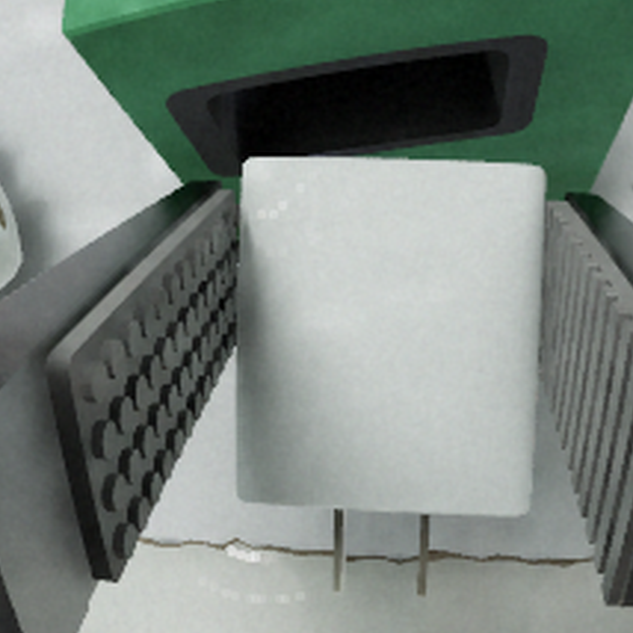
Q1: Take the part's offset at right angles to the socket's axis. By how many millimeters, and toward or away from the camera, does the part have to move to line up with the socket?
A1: 4 mm toward the camera.
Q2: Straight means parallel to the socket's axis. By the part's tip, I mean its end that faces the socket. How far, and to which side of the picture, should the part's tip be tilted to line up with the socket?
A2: 10.5° to the left
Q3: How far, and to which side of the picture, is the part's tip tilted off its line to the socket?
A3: 10.5° to the right
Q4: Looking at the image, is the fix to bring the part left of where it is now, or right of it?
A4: The fix is to bring it left.
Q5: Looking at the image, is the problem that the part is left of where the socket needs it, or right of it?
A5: It's right of it.
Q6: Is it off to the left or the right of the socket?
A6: right
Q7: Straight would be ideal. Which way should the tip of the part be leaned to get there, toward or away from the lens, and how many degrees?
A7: Away from the lens, 15.2°
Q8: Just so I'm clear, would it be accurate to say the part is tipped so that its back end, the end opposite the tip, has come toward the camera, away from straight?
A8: No
